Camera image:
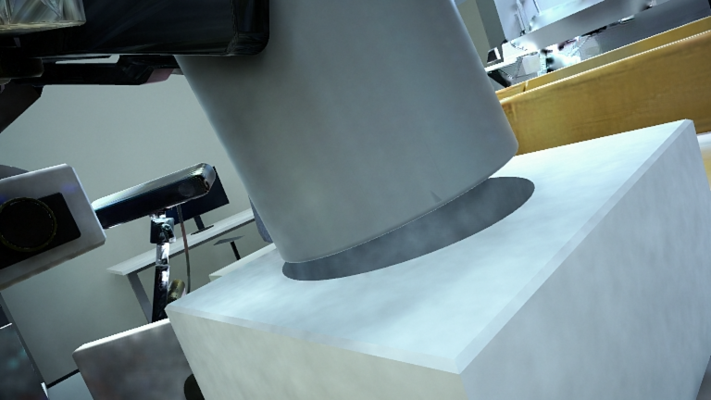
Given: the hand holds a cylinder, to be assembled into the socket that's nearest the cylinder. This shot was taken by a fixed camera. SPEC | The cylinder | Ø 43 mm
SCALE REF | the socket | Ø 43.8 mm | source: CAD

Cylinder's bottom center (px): [396, 200]
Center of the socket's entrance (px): [402, 221]
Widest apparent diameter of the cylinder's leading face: 262 px
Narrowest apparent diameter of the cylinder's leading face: 42 px
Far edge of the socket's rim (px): [395, 201]
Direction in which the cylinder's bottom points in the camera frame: [0.45, 0.89, 0.11]
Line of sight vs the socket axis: 77°
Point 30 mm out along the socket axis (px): [341, 51]
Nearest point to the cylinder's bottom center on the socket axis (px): [395, 201]

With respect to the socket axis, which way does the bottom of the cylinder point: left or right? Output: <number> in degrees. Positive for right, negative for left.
7

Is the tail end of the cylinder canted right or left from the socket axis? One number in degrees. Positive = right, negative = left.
-7

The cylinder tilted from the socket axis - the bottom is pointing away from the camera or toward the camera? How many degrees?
Toward, 1°

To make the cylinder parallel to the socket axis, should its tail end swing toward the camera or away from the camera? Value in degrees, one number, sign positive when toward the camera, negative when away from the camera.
1

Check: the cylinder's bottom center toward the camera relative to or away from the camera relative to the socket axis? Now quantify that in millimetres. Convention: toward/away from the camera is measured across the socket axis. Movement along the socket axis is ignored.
Away, 0.3 mm
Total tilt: 7°
